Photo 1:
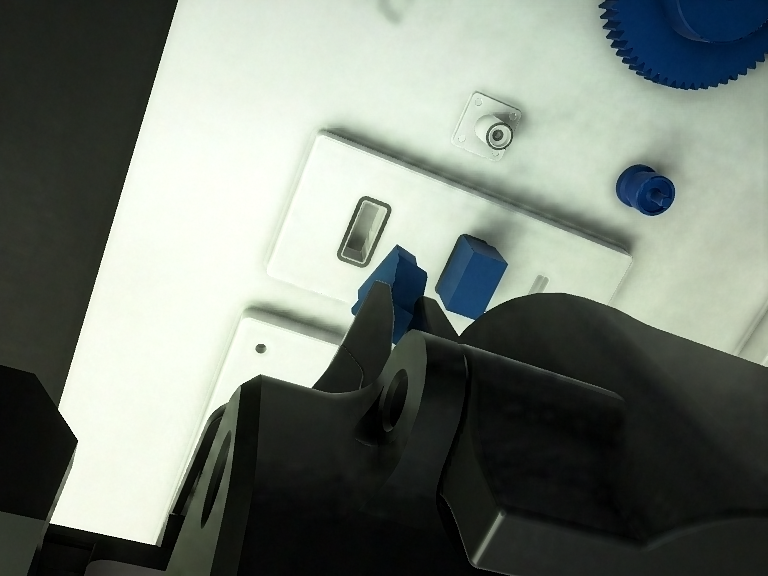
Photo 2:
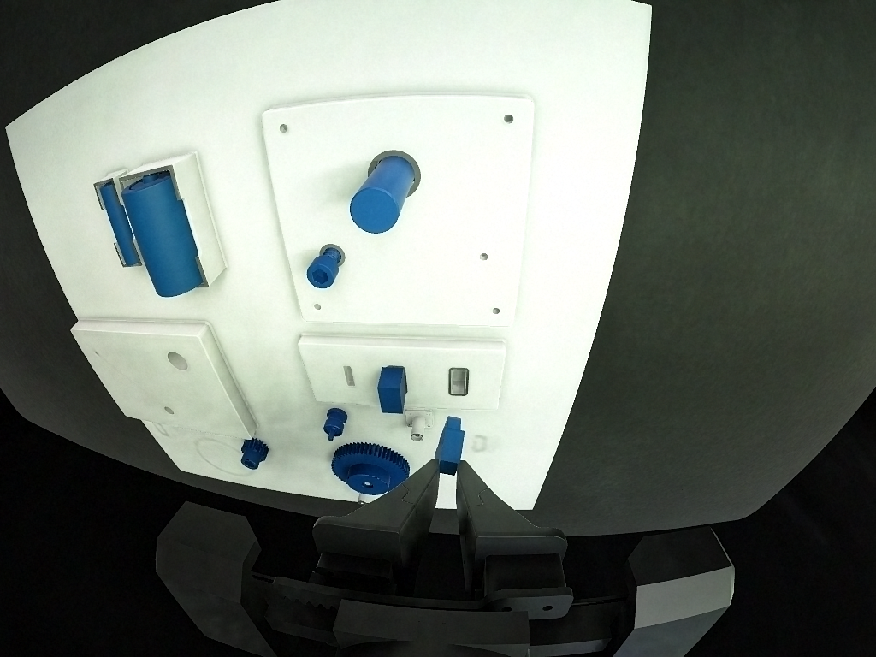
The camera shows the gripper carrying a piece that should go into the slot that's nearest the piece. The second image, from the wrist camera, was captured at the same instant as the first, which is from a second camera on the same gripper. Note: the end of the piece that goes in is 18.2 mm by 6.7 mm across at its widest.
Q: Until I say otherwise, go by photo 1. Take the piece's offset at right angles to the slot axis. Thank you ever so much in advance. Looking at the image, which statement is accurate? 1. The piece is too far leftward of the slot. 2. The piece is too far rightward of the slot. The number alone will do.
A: 2
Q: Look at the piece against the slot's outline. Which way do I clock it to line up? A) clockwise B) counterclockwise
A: B
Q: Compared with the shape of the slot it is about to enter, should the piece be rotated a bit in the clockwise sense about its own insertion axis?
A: No
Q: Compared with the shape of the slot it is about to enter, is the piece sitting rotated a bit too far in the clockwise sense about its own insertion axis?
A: Yes
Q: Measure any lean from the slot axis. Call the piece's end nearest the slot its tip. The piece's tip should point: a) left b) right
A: a
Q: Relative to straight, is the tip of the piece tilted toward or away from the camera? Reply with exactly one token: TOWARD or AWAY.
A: TOWARD
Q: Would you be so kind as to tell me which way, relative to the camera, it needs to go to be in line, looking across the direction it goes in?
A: Toward the camera
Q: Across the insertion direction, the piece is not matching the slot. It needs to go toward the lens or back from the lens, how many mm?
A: Toward the lens, 2.0 mm.
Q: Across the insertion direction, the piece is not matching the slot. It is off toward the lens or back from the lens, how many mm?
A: Back from the lens, 2.0 mm.
